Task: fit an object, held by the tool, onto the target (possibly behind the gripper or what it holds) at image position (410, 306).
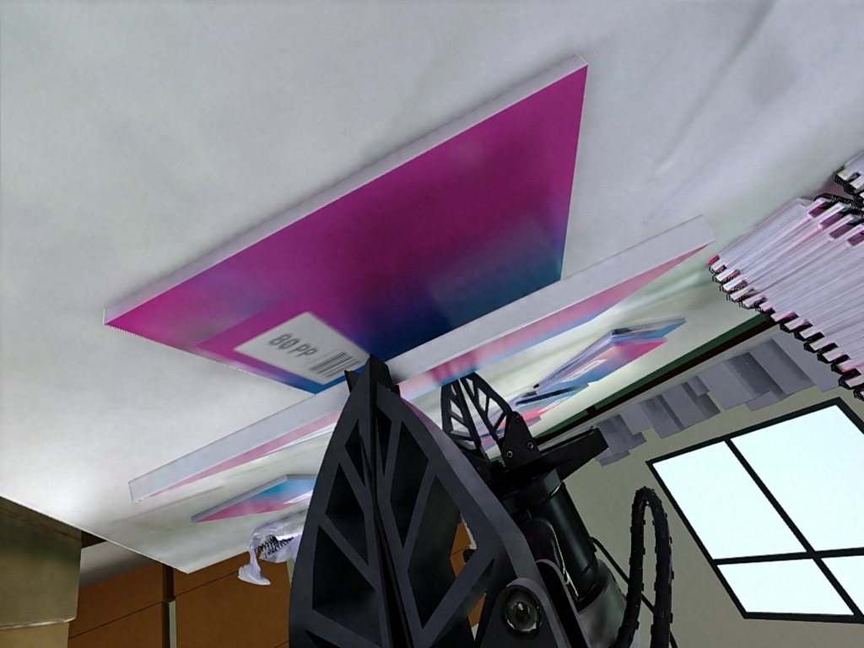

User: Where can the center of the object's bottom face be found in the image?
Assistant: (434, 367)

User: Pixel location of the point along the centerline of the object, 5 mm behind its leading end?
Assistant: (437, 376)

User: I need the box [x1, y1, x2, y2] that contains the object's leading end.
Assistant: [127, 213, 702, 482]

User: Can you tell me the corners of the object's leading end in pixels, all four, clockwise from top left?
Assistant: (127, 482), (702, 213), (585, 311), (350, 416)

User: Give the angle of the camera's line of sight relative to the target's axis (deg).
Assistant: 60 deg

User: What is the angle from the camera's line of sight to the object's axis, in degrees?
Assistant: 85 deg

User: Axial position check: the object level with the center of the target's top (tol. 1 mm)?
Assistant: No

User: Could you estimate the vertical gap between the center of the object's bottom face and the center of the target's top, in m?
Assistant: 0.0399 m

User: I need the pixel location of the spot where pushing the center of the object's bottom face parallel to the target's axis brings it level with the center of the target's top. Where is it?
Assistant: (409, 307)

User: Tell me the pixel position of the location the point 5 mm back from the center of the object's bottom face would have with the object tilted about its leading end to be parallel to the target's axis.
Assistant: (437, 376)

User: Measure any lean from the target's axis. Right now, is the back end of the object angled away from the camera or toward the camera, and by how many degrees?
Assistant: Away from the camera, 15 degrees

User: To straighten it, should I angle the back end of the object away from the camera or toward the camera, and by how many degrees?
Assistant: Toward the camera, 15 degrees

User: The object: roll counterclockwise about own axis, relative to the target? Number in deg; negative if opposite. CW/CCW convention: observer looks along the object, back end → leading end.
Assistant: 5

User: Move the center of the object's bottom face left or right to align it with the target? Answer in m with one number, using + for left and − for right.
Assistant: -0.0006

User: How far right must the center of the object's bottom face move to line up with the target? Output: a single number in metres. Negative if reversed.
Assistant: 0.0006

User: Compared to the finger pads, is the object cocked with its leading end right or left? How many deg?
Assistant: 0 deg

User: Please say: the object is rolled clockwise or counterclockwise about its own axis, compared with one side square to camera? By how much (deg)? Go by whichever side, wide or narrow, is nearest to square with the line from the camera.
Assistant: Counterclockwise, 13 deg
